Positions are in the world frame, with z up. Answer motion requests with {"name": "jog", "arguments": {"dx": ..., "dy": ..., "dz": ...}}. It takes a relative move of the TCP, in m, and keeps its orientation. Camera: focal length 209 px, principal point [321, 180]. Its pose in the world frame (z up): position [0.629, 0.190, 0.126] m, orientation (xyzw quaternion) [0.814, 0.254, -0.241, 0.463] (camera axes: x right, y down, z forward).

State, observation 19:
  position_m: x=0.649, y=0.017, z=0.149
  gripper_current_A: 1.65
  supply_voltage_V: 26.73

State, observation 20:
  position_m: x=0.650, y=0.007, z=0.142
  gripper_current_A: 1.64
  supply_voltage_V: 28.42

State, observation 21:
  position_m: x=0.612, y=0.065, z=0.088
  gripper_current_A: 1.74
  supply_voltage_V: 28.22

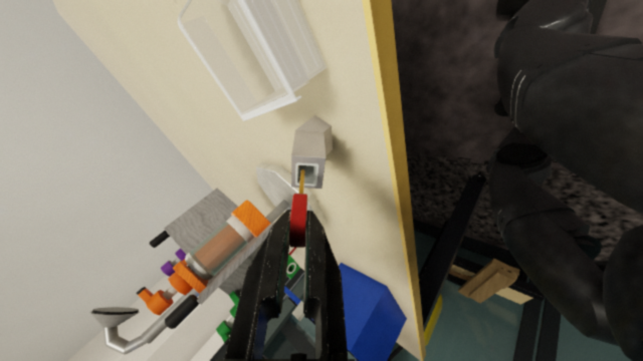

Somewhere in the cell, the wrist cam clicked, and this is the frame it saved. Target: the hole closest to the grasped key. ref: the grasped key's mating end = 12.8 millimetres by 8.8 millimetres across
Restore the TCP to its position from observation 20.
{"name": "jog", "arguments": {"dx": 0.038, "dy": -0.058, "dz": 0.054}}
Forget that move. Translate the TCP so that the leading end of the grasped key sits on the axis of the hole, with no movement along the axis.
{"name": "jog", "arguments": {"dx": 0.003, "dy": -0.002, "dz": -0.001}}
